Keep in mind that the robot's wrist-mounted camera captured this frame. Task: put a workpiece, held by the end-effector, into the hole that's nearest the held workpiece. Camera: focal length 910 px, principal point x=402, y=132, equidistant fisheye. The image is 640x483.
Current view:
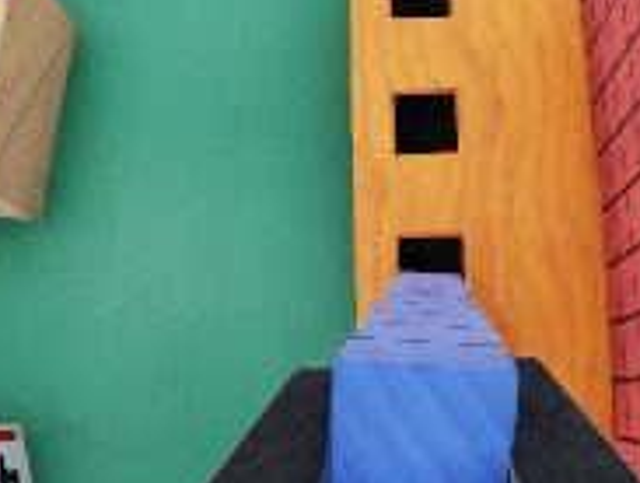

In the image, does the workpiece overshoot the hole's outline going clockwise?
Yes.
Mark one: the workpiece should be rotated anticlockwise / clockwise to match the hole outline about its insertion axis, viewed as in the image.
anticlockwise
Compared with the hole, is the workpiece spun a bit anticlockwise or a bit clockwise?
clockwise
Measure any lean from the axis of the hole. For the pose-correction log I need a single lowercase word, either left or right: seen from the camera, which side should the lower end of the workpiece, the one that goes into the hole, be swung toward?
left
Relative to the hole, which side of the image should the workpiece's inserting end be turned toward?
Left
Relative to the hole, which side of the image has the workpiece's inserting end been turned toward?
Right
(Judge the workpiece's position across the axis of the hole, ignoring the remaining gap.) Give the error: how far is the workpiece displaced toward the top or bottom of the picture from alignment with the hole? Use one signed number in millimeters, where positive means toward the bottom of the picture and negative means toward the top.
+8.8 mm
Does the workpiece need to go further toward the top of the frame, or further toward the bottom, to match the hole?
Further toward the top
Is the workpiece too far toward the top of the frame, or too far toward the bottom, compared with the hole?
Too far toward the bottom
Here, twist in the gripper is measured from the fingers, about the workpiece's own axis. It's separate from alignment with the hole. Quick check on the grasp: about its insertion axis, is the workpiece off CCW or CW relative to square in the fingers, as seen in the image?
CW
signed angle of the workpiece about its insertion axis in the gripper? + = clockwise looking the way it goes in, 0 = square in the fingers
+6.2°
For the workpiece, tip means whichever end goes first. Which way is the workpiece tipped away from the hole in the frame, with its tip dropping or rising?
rising
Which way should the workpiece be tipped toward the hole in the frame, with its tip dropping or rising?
dropping
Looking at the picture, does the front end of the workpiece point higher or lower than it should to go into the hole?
higher
